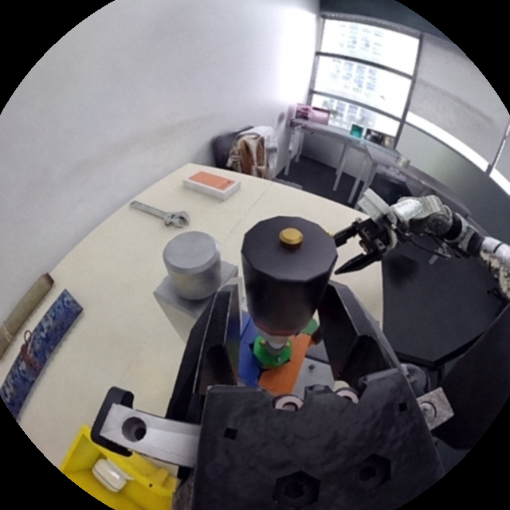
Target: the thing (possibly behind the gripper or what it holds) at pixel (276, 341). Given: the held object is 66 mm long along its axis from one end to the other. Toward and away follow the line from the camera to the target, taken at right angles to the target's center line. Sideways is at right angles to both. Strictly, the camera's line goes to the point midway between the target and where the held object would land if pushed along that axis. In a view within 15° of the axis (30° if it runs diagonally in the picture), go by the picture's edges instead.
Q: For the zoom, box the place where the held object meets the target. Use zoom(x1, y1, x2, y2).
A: zoom(220, 270, 320, 370)
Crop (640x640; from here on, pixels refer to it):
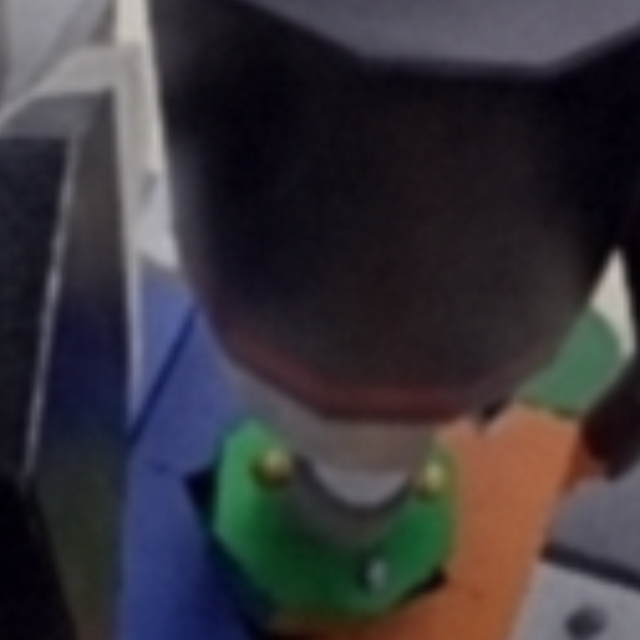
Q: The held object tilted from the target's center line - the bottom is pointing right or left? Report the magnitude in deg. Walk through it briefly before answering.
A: Bottom at [377, 323]
30 mm back along its center line: [405, 147]
If it were straight, that would be at [453, 154]
The difference has a component of 46.4 px left
At about 13.48 px/mm, that's 46.4 / 13.48 = 3.4 mm
Its top leans asin(3.4 / 30) = 7° that way, so its bottom points right
Answer: 7° right
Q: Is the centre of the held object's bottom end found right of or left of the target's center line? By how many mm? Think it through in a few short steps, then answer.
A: Bottom at [377, 323], target at [361, 456]
Gap along the axis ≈ 30.5 mm
Pushed straight on, it lands at [325, 432]
Its miss has a component of 43.4 px left
Scale that way ≈ 8.77 px/mm
Offset = 43.4 / 8.77 = 4.9 mm
Answer: 4.9 mm left
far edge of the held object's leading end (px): [440, 199]
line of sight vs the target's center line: 21°
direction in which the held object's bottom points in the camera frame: [0.03, 0.70, 0.72]
